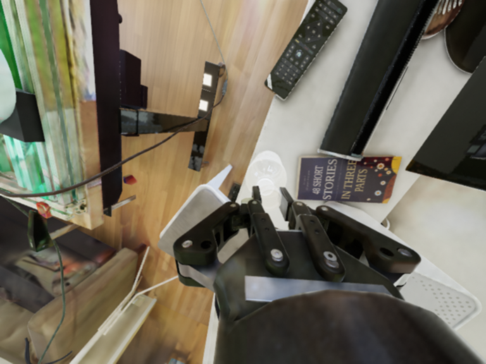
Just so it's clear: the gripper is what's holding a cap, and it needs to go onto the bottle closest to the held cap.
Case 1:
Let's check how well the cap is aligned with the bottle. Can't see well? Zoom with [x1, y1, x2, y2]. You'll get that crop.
[210, 160, 310, 260]
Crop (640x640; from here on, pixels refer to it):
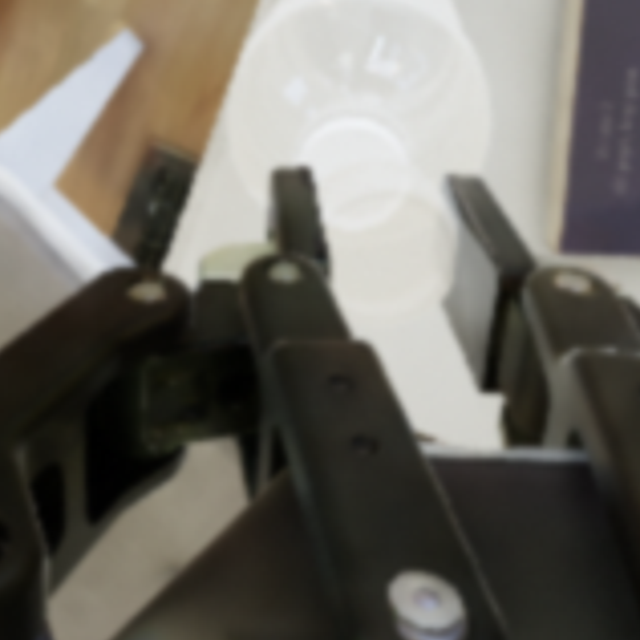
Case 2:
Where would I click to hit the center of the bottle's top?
(351, 179)
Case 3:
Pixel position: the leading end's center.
(372, 232)
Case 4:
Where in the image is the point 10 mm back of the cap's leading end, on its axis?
(382, 255)
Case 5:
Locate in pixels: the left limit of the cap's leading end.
(295, 232)
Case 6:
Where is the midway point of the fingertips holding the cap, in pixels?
(369, 221)
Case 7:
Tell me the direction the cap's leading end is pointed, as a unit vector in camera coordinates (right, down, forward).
[0.01, -0.29, 0.96]
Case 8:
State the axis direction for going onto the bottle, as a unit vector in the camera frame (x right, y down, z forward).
[0.17, -0.30, 0.94]
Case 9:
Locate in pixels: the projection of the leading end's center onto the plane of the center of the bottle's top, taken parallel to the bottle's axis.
(373, 199)
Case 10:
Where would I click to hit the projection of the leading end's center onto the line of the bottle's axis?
(349, 211)
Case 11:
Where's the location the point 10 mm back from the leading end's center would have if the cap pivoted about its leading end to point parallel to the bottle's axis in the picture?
(372, 255)
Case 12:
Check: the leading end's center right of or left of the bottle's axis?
Right
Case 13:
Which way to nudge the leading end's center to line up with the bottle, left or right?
Left
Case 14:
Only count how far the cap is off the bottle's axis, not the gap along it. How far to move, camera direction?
3.8 mm toward the camera.
